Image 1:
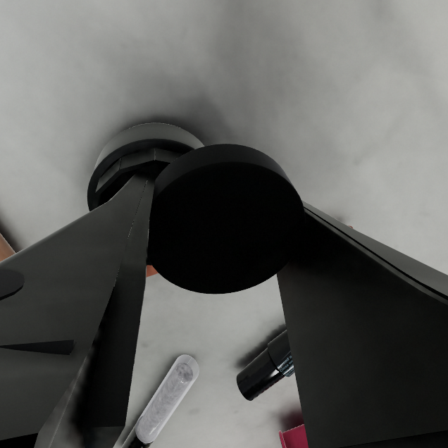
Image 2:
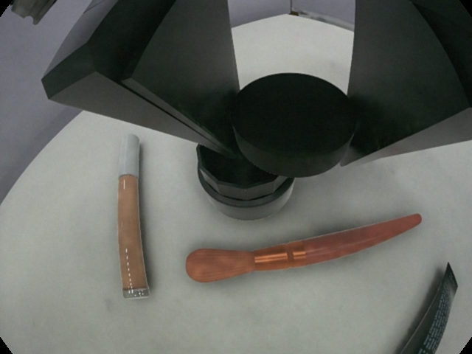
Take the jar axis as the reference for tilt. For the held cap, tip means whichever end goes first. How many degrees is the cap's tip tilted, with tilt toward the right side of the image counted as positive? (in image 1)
4°

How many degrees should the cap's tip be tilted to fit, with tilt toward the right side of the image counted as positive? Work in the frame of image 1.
-4°

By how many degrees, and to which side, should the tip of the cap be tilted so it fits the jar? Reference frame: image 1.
4° to the left

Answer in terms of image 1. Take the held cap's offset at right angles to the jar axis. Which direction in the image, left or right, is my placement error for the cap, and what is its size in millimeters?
Right, 21 mm

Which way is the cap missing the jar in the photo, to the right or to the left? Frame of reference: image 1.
It's missing it to the right.

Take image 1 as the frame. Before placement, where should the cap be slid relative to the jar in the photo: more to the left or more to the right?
It should be slid more to the left.

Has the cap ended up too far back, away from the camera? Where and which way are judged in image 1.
No

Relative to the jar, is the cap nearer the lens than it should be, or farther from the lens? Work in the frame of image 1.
Nearer
